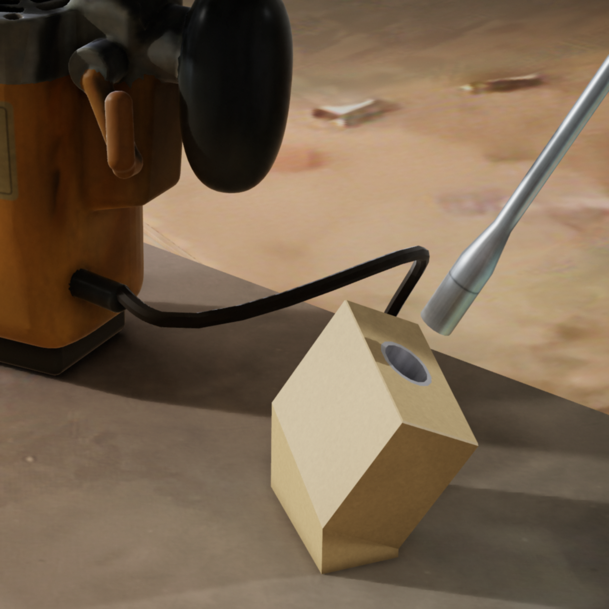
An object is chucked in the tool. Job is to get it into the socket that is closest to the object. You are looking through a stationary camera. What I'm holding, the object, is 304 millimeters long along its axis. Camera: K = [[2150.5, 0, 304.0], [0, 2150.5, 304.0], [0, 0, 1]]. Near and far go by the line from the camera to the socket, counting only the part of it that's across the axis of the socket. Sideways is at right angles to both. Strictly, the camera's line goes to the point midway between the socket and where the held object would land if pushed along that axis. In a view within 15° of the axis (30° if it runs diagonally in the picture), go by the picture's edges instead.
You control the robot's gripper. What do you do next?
Swing the object's rear end 3° to the right and 3° nearer to the camera, pivoting on its leading end. Move the object 2.9 mm nearer to the camera. Then push it straight in.
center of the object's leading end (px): [435, 323]
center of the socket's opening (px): [406, 363]
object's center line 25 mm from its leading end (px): [469, 272]
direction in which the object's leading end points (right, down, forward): [-0.50, 0.79, 0.37]
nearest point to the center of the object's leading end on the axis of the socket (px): [433, 326]
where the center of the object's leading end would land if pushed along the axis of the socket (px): [407, 360]
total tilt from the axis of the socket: 4°
